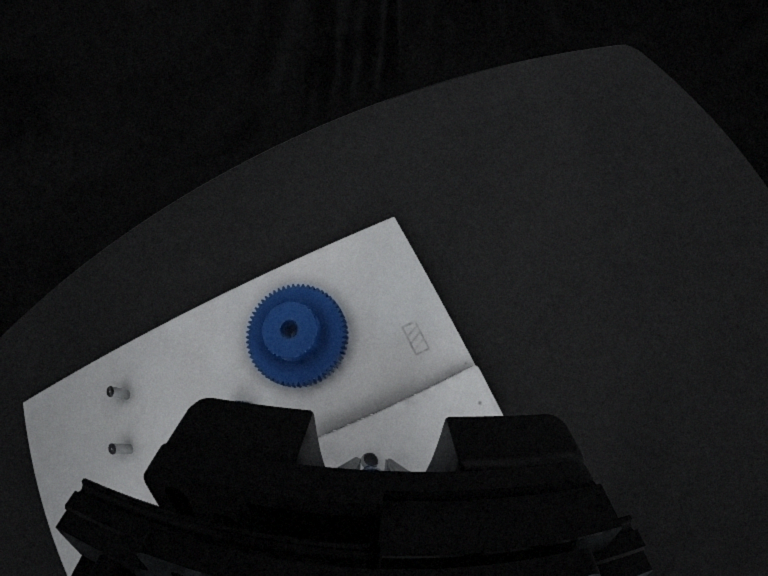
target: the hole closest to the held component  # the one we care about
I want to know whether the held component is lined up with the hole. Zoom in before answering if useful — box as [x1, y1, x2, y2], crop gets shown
[320, 420, 420, 520]
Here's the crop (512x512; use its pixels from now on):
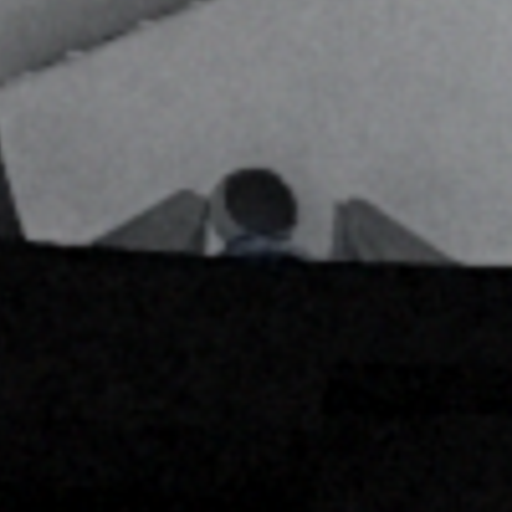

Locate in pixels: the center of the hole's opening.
(252, 210)

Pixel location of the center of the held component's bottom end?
(256, 269)

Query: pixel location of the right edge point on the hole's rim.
(296, 211)

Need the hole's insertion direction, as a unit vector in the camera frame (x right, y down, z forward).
[0.05, 0.35, 0.93]

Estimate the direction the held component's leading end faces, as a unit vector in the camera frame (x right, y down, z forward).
[-0.06, 0.36, 0.93]

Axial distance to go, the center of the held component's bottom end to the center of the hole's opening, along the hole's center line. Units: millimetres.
Can't tell exactly from nearly end-on: roughly 3 to 23 mm. A look from the side would help.

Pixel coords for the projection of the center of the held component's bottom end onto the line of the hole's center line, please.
(243, 221)

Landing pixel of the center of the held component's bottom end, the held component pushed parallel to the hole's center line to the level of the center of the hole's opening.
(265, 256)

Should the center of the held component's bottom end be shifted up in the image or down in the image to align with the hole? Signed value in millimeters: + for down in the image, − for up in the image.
-4.9
